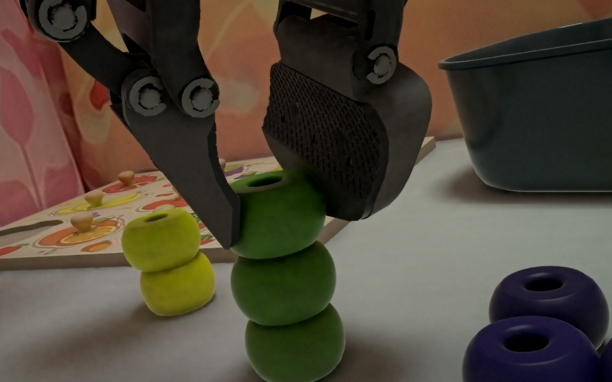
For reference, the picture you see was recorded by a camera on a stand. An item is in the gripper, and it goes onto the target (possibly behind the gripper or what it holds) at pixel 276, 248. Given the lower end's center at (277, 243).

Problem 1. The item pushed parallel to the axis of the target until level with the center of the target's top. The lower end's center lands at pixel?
(279, 250)

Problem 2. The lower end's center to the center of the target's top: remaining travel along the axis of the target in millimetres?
2 mm

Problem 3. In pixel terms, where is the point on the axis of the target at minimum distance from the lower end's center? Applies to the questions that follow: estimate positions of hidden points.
(275, 242)

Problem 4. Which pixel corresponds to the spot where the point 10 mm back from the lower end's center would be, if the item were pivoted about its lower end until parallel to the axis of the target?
(269, 210)

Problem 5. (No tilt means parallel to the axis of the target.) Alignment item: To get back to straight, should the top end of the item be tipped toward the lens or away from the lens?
The top end should be tipped 1.8° away from the lens.

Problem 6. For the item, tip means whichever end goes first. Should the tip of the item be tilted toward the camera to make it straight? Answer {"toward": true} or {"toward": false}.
{"toward": true}

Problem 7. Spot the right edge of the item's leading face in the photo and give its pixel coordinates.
(321, 234)

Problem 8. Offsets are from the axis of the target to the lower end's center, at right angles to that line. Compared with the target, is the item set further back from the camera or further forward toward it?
Further forward

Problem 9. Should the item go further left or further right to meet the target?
left

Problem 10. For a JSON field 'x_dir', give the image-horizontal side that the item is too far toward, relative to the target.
right

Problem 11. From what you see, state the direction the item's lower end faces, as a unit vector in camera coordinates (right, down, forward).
[0.18, 0.95, 0.25]

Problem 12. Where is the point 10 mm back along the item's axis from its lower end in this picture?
(270, 210)

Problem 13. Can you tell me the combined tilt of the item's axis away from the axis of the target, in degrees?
2.4
